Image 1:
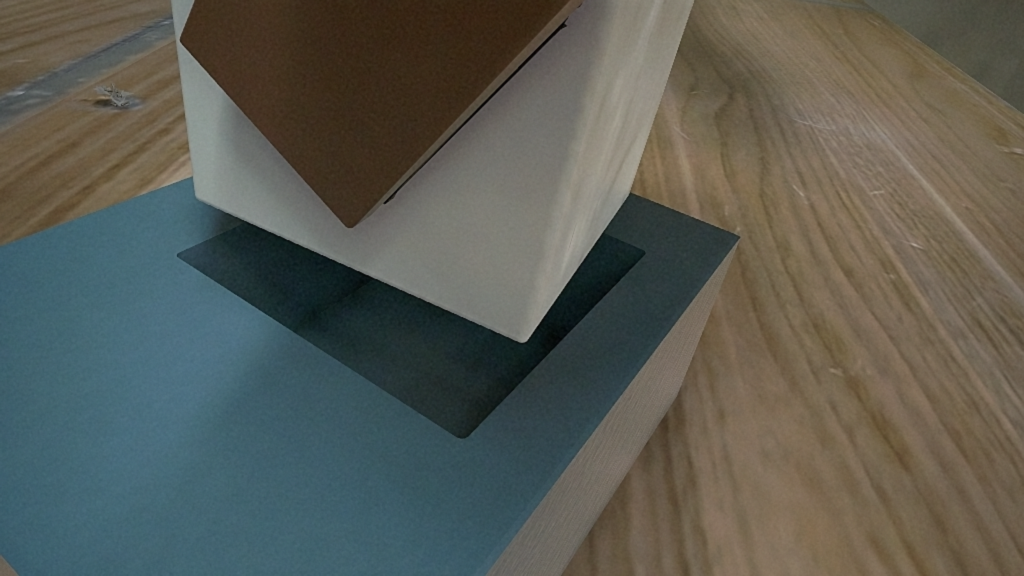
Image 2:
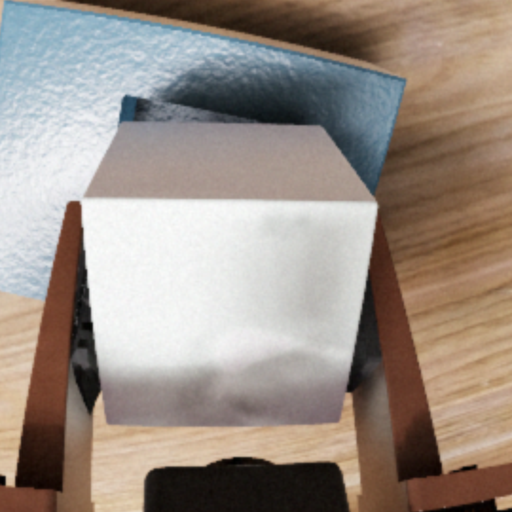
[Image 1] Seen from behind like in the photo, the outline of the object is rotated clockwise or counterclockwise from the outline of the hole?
counterclockwise
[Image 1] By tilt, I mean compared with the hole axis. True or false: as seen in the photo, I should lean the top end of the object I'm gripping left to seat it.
True
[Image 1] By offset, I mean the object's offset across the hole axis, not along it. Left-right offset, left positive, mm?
-1.4 mm
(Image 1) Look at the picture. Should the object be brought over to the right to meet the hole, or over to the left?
left
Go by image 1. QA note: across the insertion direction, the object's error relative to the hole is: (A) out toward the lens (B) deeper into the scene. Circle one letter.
B
